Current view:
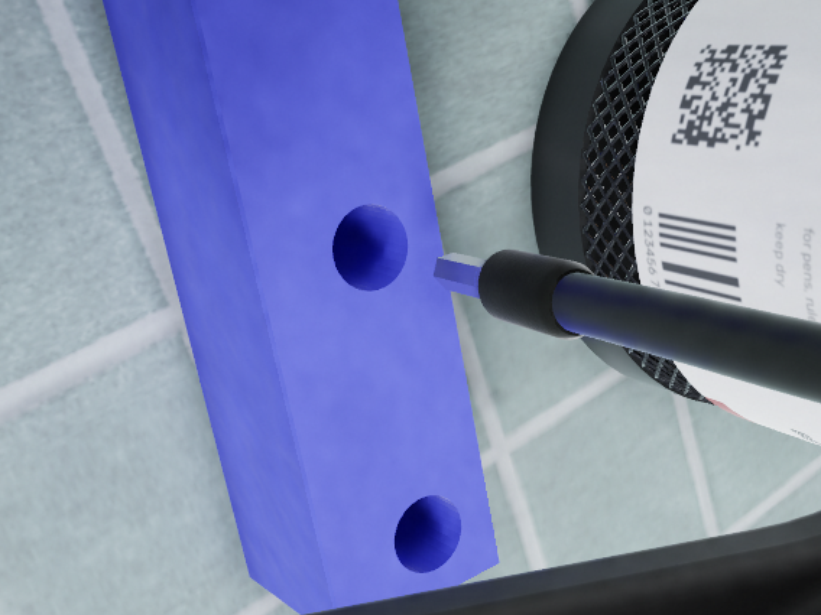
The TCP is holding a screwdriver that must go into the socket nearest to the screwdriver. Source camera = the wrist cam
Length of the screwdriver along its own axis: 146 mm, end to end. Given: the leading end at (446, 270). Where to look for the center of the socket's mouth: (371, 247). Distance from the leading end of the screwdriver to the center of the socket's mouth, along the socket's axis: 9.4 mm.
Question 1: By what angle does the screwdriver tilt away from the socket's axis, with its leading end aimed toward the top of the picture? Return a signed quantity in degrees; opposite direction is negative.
-1
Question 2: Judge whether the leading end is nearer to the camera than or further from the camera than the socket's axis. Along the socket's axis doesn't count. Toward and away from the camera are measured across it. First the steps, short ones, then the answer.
Leading end at (446, 270), socket at (371, 247)
Gap along the axis ≈ 9.4 mm
Pushed straight in, it lands at (405, 259)
Its miss has a component of 35.9 px further from the camera
Scale that way ≈ 6.99 px/mm
Offset = 35.9 / 6.99 = 5.1 mm
Final answer: further
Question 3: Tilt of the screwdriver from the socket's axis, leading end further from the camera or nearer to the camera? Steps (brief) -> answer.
If it were straight, the screwdriver would be seen about 35° from end-on
It's seen about 25° from end-on
Its rear end leans 35 - 25 = 10° nearer to the camera, so its leading end points further from the camera
Final answer: further
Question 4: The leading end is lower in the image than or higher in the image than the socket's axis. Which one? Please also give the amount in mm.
0.2 mm lower
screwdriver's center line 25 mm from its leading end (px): (547, 292)
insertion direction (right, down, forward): [-0.66, -0.17, 0.73]
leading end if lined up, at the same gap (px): (412, 259)
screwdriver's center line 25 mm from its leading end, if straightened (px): (578, 306)
